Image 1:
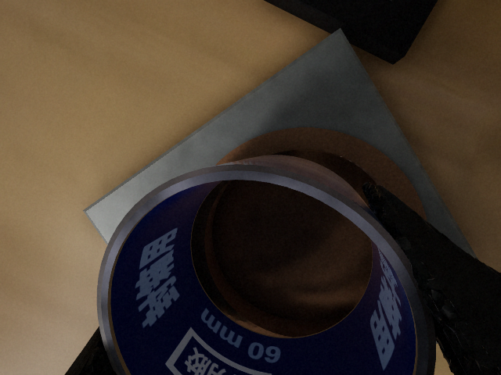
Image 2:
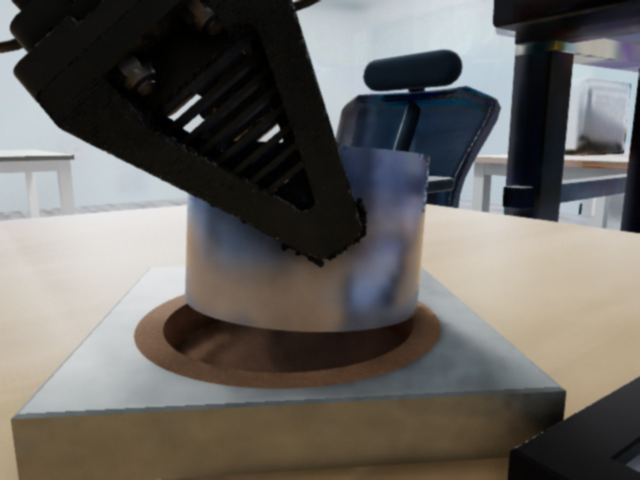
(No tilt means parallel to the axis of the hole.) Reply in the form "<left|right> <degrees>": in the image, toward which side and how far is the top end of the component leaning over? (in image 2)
right 3.5
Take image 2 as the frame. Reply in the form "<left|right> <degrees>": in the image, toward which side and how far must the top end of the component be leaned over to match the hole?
left 3.5
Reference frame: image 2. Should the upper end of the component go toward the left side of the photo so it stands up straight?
Yes
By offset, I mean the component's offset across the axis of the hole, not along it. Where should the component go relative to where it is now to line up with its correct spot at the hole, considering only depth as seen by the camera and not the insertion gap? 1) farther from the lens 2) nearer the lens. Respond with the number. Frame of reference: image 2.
2
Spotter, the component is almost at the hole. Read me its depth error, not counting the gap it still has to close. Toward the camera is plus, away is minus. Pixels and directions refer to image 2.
-10 mm
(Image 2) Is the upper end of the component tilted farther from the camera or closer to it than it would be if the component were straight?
farther
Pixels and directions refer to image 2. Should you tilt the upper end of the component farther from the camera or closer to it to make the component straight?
closer
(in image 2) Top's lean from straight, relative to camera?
4.2° away from the camera.
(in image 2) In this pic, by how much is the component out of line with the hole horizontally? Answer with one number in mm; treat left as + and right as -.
-4 mm
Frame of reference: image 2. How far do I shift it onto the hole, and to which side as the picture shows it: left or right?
4 mm to the left
